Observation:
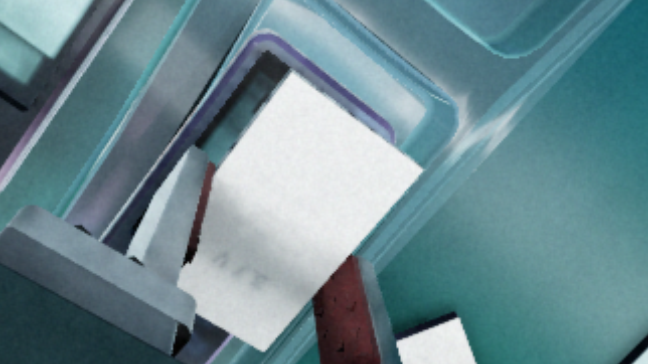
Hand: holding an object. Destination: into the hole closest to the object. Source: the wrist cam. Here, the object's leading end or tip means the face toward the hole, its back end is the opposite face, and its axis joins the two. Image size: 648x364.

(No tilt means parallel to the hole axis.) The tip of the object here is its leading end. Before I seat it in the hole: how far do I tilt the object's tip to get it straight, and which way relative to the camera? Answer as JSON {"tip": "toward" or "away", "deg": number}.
{"tip": "away", "deg": 2.7}

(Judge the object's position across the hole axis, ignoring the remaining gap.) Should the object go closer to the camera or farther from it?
Closer

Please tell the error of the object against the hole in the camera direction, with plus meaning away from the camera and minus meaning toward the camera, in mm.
+1.3 mm

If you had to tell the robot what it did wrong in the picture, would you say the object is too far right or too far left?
I'd say it's too far right.
